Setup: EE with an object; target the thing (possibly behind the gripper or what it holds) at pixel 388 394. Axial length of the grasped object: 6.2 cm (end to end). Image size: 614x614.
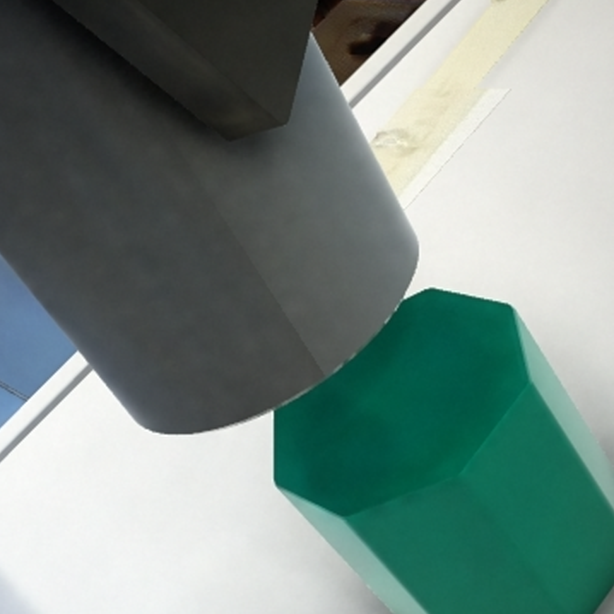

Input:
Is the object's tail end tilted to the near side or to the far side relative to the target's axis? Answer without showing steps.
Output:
far side
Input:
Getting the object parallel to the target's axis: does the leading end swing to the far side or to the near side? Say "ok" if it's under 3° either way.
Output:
far side
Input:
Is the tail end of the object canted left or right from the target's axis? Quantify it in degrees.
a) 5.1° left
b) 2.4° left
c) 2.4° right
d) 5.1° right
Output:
d
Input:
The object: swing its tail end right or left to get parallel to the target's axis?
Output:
left
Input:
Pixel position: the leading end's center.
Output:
(268, 322)
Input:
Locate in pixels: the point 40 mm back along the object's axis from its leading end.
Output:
(91, 54)
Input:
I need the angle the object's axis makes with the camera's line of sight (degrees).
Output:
64.1°
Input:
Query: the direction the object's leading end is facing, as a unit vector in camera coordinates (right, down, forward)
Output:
[0.54, 0.70, 0.47]
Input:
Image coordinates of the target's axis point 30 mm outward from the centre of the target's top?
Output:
(272, 243)
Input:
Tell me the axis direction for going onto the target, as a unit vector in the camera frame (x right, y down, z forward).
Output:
[0.58, 0.59, 0.55]
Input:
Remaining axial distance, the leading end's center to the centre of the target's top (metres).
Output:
0.021 m
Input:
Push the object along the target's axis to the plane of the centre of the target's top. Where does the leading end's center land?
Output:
(346, 419)
